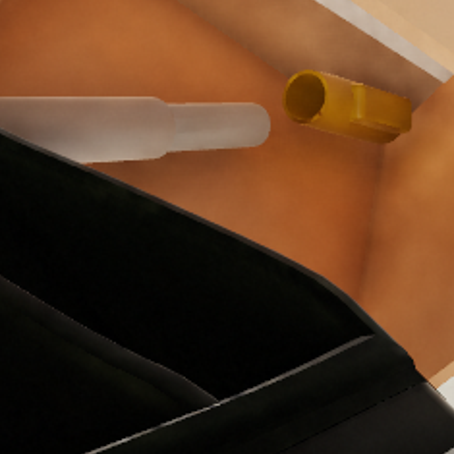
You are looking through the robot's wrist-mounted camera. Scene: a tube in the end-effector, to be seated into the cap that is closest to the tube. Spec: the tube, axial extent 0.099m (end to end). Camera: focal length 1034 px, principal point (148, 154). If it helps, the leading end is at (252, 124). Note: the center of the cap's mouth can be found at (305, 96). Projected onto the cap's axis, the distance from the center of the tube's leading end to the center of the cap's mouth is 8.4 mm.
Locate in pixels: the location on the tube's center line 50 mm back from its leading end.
(35, 131)

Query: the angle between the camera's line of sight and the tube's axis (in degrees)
37°

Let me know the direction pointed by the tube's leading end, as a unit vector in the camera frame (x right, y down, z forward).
[0.68, -0.04, 0.74]

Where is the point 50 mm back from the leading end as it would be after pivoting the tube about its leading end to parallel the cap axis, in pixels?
(42, 76)

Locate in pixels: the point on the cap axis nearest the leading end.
(278, 89)

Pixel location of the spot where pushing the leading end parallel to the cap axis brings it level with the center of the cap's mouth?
(279, 131)

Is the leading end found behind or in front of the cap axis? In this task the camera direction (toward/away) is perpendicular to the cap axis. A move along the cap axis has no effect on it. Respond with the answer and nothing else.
Behind

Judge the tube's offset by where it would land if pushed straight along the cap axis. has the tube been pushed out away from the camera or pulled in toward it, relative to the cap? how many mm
pushed out away from the camera, 3 mm

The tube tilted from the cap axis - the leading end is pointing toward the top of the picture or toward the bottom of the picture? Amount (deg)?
Up, 9°

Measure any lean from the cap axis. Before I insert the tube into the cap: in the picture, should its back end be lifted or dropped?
Lifted

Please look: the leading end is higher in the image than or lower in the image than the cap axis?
Lower

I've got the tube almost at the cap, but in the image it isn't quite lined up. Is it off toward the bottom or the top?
bottom
